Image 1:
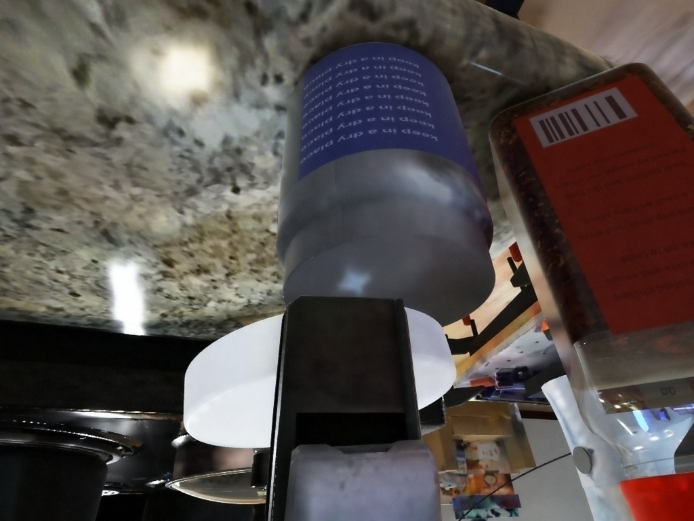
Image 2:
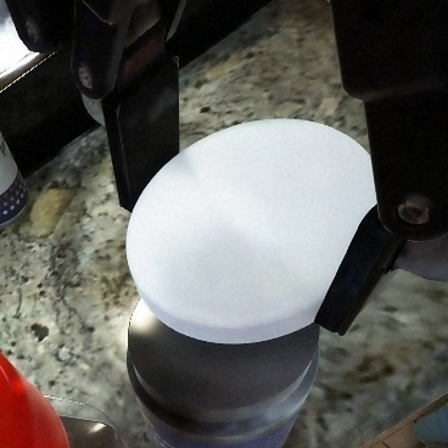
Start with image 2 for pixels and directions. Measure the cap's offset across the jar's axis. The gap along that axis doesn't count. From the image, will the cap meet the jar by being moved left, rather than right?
Yes
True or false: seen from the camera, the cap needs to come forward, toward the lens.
True
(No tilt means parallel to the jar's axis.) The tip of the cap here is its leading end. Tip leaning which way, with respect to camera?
Away from the camera.
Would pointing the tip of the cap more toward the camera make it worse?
No
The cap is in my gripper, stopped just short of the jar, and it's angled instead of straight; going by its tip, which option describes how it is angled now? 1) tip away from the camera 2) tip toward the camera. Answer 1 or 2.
1
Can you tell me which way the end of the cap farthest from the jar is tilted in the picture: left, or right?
Left
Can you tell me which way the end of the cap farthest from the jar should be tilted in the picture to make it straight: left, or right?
Right
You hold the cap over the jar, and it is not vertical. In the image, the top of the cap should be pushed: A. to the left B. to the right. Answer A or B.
B
